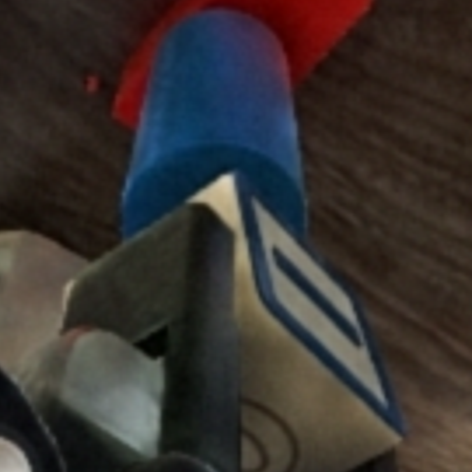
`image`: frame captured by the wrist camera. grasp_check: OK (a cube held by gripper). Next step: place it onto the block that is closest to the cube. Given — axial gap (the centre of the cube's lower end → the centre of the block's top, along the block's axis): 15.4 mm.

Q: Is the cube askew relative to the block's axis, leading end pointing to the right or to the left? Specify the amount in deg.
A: 6° left

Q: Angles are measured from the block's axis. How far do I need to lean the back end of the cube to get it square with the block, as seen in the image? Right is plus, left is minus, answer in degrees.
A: -6°

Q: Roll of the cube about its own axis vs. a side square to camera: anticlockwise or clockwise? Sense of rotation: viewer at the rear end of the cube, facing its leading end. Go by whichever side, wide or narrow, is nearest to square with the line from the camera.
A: anticlockwise

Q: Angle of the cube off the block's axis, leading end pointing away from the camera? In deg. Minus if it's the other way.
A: 1
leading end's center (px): x=211, y=292
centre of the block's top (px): x=213, y=228
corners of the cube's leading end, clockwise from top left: x=59, y=285, x=237, y=160, x=358, y=296, x=190, y=399
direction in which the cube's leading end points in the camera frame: [-0.02, -0.47, 0.88]
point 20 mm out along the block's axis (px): x=209, y=310
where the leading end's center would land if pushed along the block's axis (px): x=215, y=231
